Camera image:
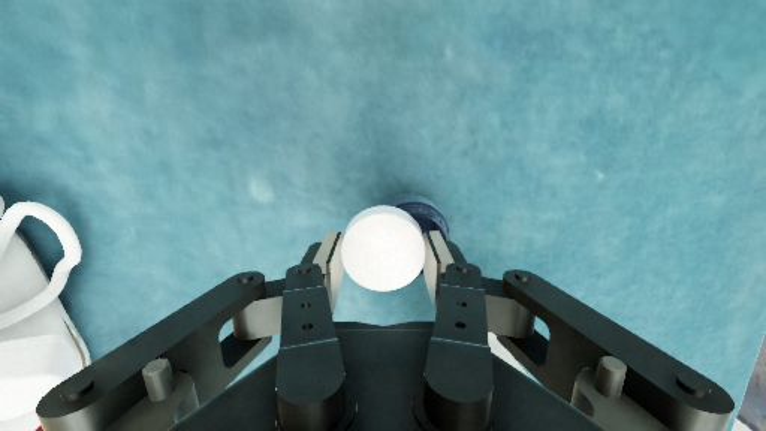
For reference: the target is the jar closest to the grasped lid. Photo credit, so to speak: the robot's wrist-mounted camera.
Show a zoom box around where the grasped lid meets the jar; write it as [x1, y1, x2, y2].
[230, 80, 480, 330]
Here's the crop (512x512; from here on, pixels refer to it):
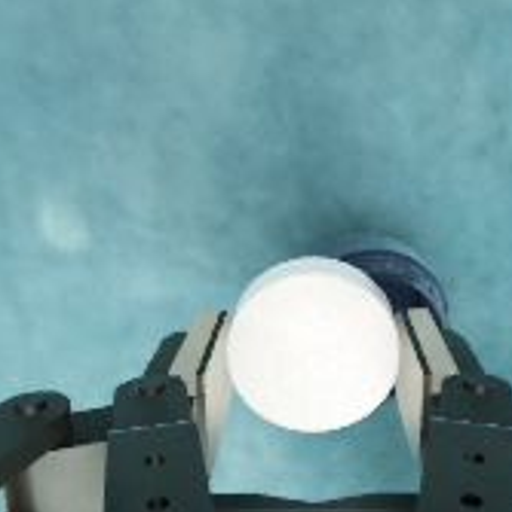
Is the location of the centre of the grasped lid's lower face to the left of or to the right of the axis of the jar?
Left
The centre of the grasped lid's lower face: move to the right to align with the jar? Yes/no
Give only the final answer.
Yes
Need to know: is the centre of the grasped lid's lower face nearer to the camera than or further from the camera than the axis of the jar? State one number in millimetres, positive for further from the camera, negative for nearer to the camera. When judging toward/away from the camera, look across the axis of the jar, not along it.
-7.7
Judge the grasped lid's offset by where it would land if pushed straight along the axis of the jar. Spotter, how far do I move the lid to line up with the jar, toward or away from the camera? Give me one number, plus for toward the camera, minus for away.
-7.7 mm
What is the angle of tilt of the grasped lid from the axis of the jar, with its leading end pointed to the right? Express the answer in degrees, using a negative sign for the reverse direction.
+4.3
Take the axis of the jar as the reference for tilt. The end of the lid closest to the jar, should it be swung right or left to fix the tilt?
It should be swung left.
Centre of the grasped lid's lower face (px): [313, 335]
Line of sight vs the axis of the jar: 24.6°
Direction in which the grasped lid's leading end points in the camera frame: [0.00, -0.31, 0.95]
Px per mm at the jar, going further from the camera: 3.6
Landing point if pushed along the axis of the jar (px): [312, 331]
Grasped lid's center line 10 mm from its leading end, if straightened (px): [316, 351]
